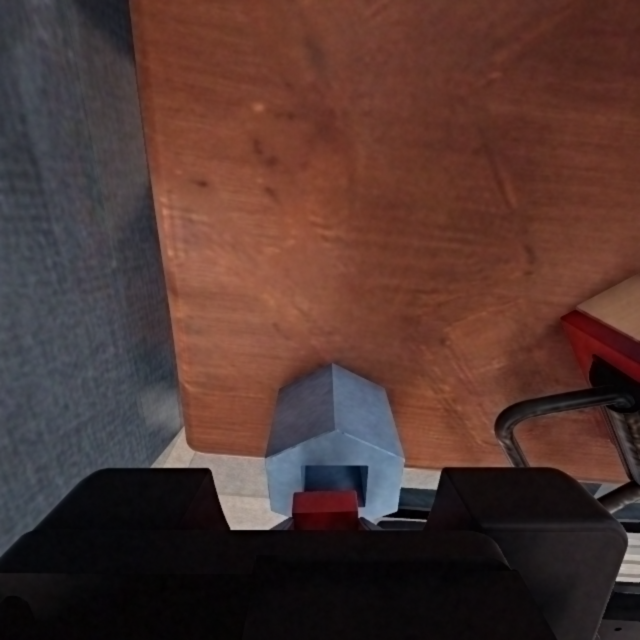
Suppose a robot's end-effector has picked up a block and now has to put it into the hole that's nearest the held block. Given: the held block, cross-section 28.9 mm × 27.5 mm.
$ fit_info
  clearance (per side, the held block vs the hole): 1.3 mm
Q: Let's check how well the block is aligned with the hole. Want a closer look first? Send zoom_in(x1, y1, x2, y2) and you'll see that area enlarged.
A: zoom_in(250, 440, 380, 570)
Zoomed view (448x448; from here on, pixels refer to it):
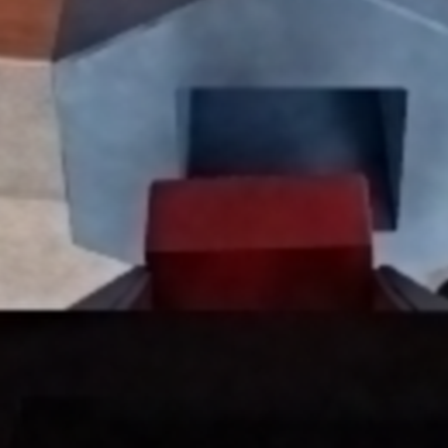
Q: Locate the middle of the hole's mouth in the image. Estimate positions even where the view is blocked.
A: (290, 163)
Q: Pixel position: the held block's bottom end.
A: (262, 240)
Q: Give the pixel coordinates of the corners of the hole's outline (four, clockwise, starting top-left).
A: (173, 87), (408, 87), (397, 232), (181, 231)
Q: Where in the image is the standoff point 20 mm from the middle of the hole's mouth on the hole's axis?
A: (295, 311)
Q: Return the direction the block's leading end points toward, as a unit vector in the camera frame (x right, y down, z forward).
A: [0.01, -0.42, 0.91]
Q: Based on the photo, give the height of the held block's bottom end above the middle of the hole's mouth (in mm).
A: 5.8 mm
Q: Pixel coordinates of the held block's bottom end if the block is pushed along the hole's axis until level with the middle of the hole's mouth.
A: (262, 200)
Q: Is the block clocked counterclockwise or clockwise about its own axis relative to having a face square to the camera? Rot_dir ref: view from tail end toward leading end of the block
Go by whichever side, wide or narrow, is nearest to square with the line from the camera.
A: counterclockwise
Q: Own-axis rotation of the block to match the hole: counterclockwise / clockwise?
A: clockwise
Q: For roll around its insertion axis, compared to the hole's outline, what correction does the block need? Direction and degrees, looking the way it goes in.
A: Clockwise 2.9°
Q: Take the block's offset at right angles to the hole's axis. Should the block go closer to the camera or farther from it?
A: Closer
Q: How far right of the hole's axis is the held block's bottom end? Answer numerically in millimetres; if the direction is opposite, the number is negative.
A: -4.1
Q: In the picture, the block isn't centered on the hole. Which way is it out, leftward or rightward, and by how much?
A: Leftward, 4.1 mm
